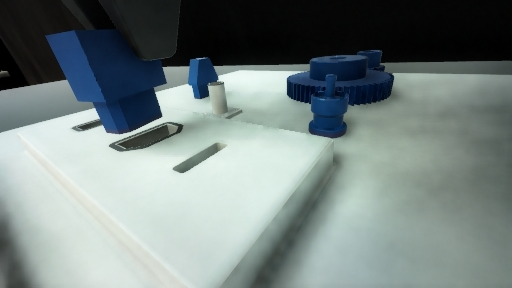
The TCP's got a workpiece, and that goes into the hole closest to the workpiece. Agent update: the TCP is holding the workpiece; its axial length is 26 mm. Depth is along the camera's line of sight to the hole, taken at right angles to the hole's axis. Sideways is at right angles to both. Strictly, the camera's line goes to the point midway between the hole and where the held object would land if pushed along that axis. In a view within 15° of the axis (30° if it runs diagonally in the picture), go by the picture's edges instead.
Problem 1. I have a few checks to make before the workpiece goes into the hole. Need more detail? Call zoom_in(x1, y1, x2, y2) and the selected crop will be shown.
zoom_in(20, 0, 230, 210)
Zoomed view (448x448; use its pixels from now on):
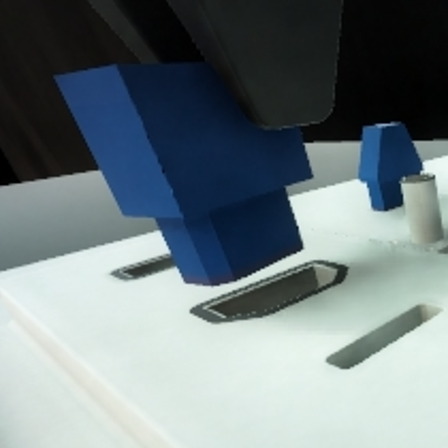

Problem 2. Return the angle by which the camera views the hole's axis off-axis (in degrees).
70

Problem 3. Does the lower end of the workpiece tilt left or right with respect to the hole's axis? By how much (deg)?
1 deg right

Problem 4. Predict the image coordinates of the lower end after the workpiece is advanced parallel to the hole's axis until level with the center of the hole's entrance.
[265, 295]

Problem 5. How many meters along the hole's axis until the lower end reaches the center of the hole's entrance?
0.0055 m

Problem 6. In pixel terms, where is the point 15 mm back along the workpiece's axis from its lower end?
[214, 160]

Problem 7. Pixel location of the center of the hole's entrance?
[281, 289]

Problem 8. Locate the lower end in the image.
[253, 262]

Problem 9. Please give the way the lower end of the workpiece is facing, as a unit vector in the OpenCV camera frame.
[0.10, 0.88, 0.46]

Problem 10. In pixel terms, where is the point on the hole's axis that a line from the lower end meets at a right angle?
[270, 257]
